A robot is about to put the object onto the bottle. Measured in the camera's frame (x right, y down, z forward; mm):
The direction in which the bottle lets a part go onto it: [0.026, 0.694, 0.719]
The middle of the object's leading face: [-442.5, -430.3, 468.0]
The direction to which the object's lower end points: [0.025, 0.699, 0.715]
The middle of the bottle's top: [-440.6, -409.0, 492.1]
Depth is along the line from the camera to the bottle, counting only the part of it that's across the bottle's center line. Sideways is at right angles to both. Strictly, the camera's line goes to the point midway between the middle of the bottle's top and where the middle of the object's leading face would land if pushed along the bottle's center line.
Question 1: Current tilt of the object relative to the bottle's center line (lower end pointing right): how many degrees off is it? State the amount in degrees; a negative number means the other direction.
0

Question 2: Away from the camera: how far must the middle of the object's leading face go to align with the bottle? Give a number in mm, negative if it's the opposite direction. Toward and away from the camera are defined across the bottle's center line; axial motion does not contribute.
+1

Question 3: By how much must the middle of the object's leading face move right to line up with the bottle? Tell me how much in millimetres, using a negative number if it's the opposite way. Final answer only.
+2

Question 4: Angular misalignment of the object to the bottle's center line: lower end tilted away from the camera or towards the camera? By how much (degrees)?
0 degrees
